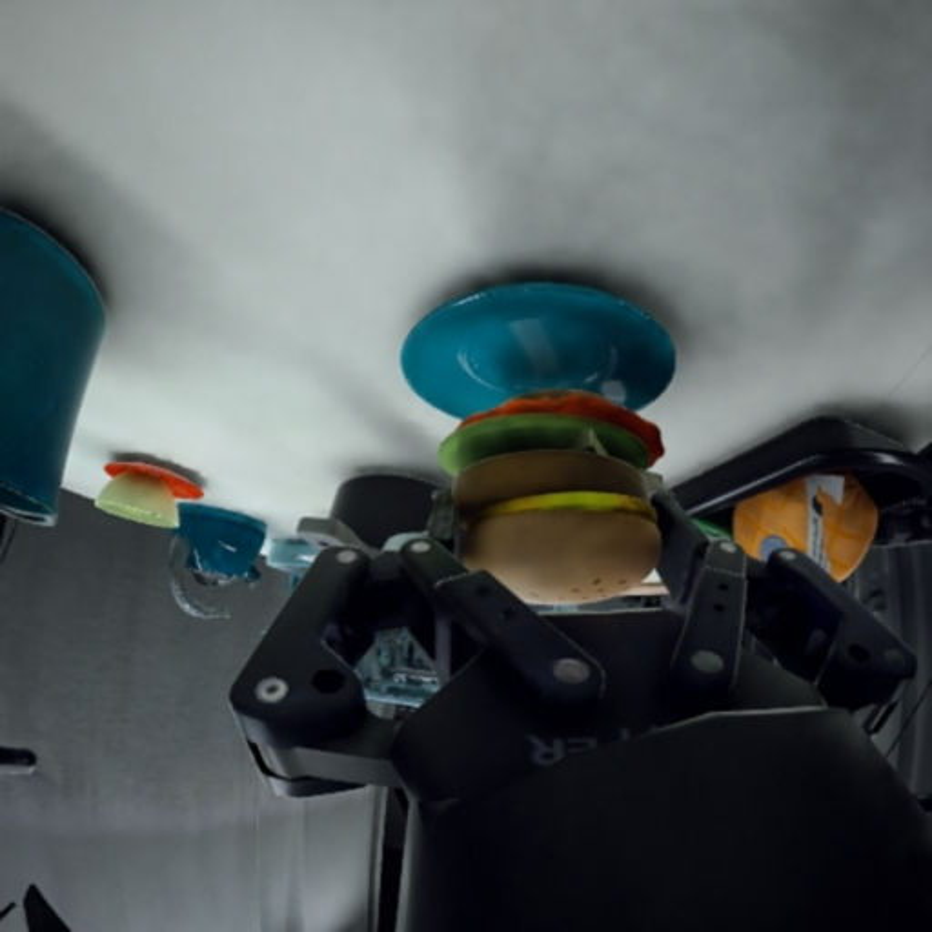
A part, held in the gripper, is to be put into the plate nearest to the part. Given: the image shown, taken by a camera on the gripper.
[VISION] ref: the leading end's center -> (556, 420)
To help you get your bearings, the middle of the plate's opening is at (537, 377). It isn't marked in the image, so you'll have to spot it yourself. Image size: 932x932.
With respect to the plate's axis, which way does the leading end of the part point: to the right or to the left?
left
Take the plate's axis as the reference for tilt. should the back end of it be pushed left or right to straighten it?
left
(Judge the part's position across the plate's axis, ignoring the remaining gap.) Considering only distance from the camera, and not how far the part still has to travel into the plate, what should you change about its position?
Move it closer to the camera
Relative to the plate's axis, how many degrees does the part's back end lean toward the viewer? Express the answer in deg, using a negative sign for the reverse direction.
+2.0
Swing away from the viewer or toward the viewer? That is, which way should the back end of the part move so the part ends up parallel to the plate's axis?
away
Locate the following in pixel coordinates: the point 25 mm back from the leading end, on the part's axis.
(558, 483)
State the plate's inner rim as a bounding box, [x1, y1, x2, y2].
[407, 294, 668, 430]
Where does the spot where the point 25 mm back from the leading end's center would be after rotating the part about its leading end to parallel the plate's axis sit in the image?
(556, 484)
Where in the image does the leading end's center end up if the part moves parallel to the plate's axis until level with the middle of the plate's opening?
(555, 393)
